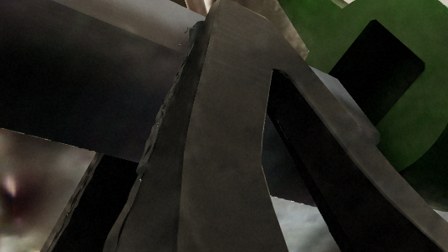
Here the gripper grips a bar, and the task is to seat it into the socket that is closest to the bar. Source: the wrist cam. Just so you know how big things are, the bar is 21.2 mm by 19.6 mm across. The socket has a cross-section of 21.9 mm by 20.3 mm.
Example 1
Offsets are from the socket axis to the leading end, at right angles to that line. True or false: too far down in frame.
True
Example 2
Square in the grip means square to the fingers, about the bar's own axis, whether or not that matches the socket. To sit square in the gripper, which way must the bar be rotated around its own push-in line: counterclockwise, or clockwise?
It must be rotated clockwise, by 15 degrees.
